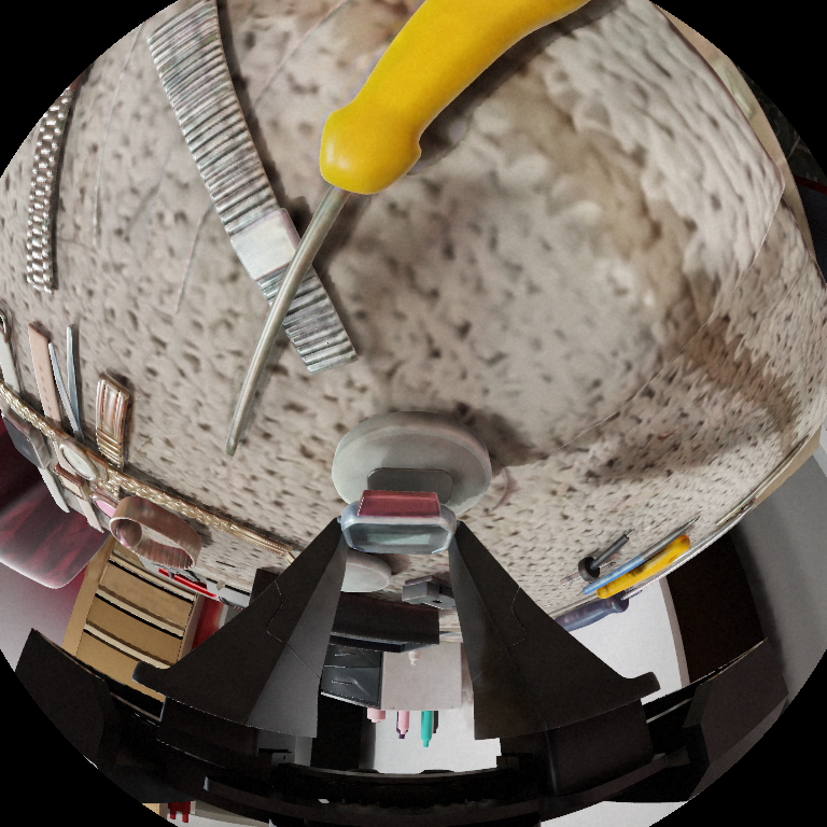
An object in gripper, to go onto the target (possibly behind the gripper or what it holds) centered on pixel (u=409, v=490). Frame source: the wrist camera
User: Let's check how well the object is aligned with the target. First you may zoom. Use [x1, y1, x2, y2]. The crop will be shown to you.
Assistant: [310, 400, 520, 610]
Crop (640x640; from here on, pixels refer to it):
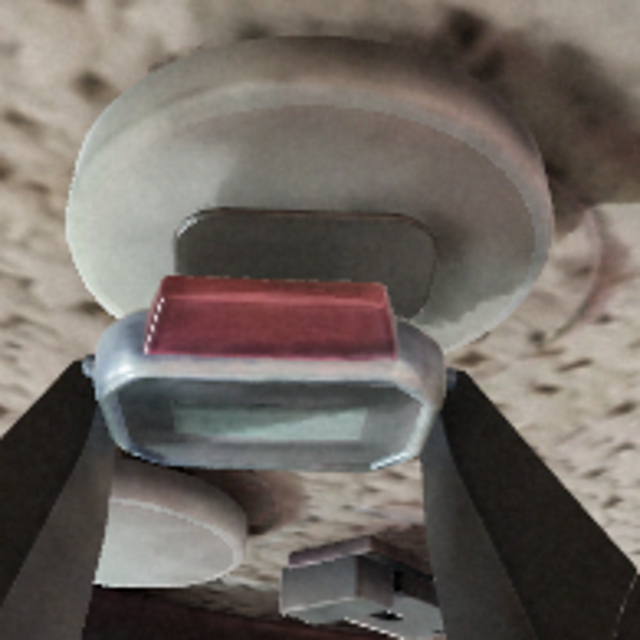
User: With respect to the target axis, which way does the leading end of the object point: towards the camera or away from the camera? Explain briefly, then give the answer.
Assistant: If it were straight, the object would be seen about 60° from end-on
It's seen about 65° from end-on
Its back end leans 65 - 60 = 5° away from the camera, so its leading end points towards the camera
So: Towards
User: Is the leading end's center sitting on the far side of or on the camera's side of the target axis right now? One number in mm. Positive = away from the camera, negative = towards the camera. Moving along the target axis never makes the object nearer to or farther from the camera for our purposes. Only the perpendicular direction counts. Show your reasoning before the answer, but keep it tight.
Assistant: Leading end at (270, 365), target at (304, 277)
Gap along the axis ≈ 12.3 mm
Pushed straight on, it lands at (273, 273)
Its miss has a component of 3.7 px towards the camera
Scale that way ≈ 5.03 px/mm
Offset = 3.7 / 5.03 = 0.7 mm
So: -0.7
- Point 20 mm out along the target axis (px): (302, 433)
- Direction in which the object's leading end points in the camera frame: [0.00, -0.72, 0.69]
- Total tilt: 5 degrees
